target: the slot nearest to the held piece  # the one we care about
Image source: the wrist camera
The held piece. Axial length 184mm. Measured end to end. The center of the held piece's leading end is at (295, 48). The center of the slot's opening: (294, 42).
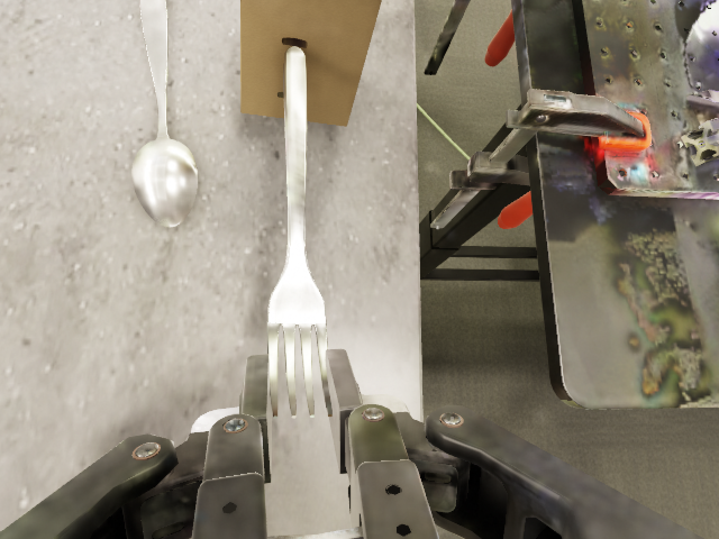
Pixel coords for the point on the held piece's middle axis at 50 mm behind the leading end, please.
(295, 120)
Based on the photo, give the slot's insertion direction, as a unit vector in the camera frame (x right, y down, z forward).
[-0.05, -0.89, 0.45]
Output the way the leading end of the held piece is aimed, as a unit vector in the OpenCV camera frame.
[-0.07, -0.89, 0.46]
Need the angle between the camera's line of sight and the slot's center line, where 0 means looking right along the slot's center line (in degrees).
37 degrees
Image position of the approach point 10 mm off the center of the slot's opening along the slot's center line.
(294, 55)
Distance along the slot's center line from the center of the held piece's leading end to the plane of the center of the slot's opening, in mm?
2 mm
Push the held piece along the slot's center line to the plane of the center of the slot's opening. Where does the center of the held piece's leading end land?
(295, 45)
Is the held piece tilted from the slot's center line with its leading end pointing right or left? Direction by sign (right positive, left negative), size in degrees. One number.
-1
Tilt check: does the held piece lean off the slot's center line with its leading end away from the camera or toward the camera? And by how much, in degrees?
Away, 1 degree
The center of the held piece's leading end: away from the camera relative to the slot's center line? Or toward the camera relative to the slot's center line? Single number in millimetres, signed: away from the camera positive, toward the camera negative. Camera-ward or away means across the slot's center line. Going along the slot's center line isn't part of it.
+2
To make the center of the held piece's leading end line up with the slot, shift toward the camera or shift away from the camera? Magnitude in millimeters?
Toward, 2 mm
